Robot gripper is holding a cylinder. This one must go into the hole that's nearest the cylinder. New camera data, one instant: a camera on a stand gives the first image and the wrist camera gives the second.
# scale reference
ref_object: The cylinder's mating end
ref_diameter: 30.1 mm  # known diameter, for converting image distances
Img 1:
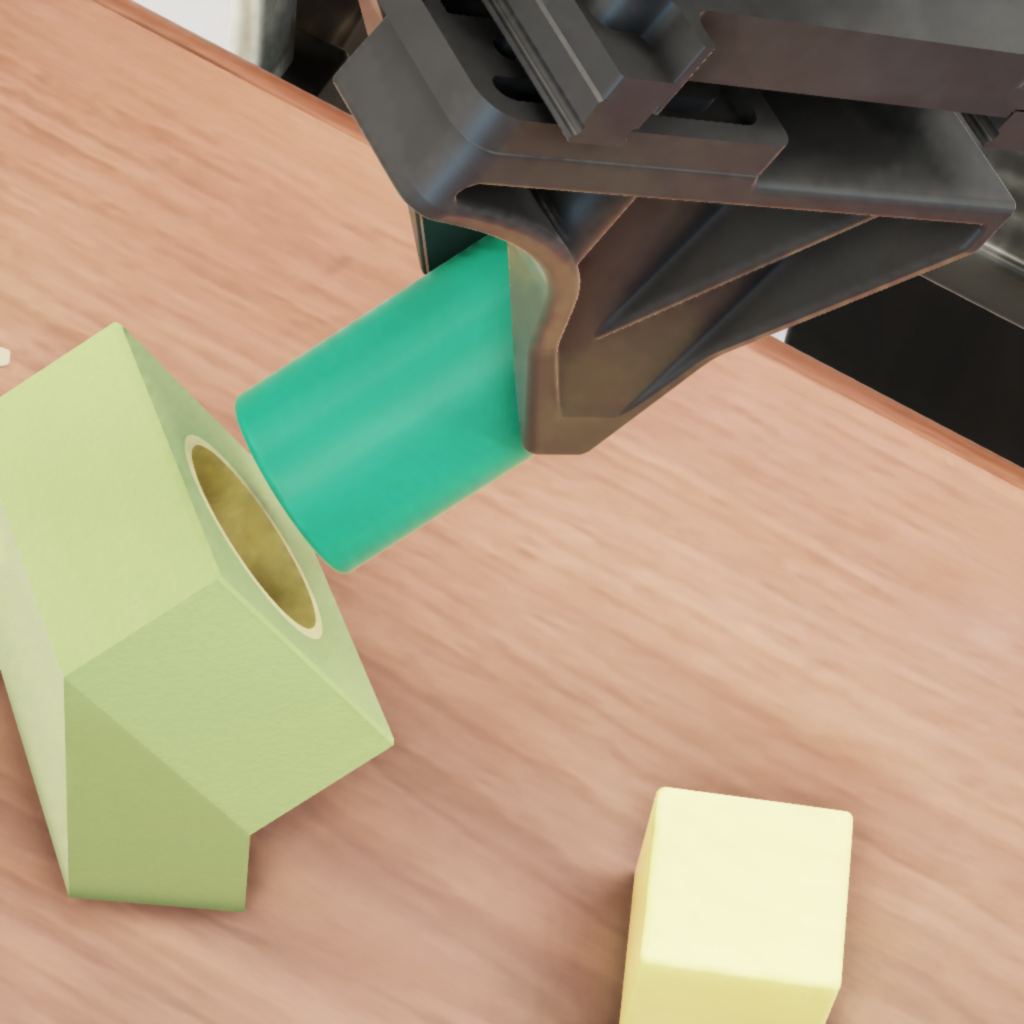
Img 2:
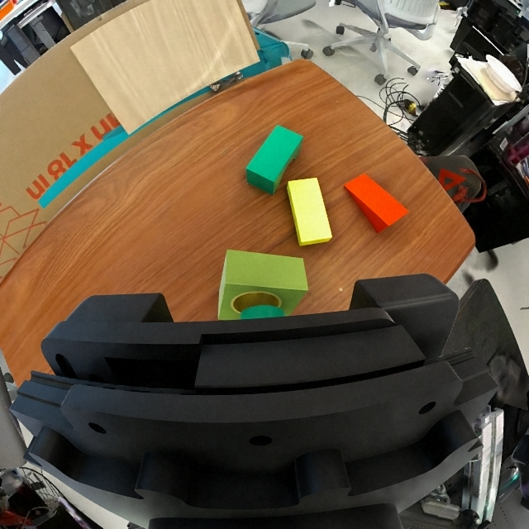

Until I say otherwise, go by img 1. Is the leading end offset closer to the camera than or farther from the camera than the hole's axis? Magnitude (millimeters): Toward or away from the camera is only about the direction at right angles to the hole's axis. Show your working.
Img 1: leading end at (289, 487), hole at (254, 536)
Img 2: leading end at (262, 314), hole at (256, 304)
Let g be the gap along the axis, d the offset away from img 1's camera, and s the offset downward in img 1
s ≈ -3.2 mm
In img 1 it looks 8.0 mm out along the axis: 0.98 g + 0.21 d = 8.0
In img 2 it looks 3.8 mm across the axis (right is positive): 0.48 d - 0.87 s = 3.8
Solving: g = 7.7 mm, d = 2.1 mm
Final answer: Farther, 2.1 mm
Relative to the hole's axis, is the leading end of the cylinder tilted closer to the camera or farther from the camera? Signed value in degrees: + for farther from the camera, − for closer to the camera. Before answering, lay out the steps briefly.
Leading end at (289, 487)
30 mm back along its center line: (467, 376)
If it were straight, that would be at (465, 374)
The difference has a component of 0.6 px farther from the camera
At about 0.95 px/mm, that's 0.6 / 0.95 = 0.6 mm
Its back end leans asin(0.6 / 30) = 1° that way, so its leading end points closer to the camera
Final answer: -1
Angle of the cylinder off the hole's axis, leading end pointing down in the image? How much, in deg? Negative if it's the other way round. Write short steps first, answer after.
Leading end at (289, 487)
30 mm back along its center line: (467, 376)
If it were straight, that would be at (465, 374)
The difference has a component of 3.4 px down in the image
At about 7.09 px/mm, that's 3.4 / 7.09 = 0.5 mm
Its back end leans asin(0.5 / 30) = 1° that way, so its leading end points up in the image
Final answer: -1
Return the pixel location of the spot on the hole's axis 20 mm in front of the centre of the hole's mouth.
(371, 461)
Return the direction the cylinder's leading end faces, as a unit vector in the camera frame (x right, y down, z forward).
[-0.85, 0.52, 0.12]
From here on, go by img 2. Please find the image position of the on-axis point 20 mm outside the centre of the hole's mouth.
(257, 332)
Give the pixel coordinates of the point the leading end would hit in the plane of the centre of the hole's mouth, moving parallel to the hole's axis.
(261, 304)
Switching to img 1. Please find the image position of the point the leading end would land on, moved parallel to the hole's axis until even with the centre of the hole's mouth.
(244, 515)
